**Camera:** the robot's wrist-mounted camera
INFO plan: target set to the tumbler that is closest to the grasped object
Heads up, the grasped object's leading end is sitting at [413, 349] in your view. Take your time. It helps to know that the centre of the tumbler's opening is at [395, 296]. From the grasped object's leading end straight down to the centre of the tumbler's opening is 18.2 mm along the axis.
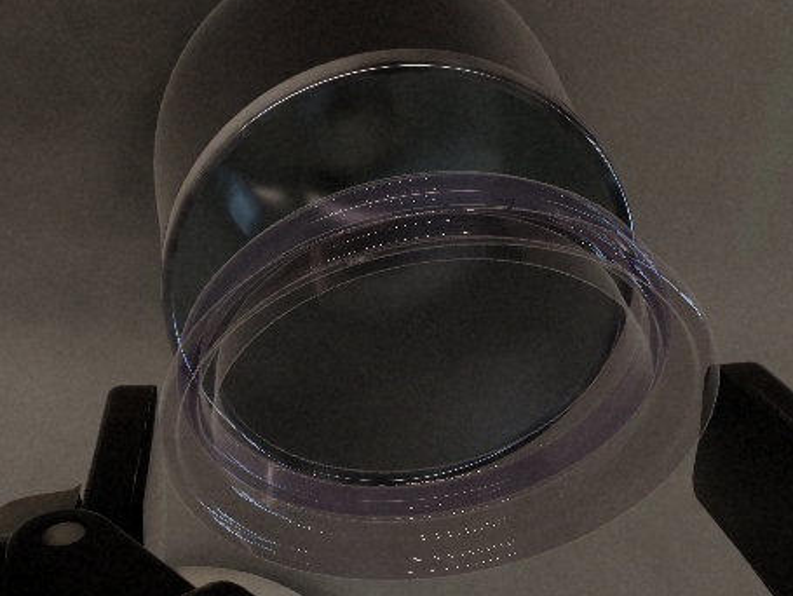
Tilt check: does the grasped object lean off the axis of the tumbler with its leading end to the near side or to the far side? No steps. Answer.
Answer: near side
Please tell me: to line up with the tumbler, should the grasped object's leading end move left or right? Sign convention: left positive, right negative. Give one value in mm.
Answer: 0.4
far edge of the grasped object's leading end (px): [454, 475]
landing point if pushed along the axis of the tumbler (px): [398, 297]
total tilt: 19 deg
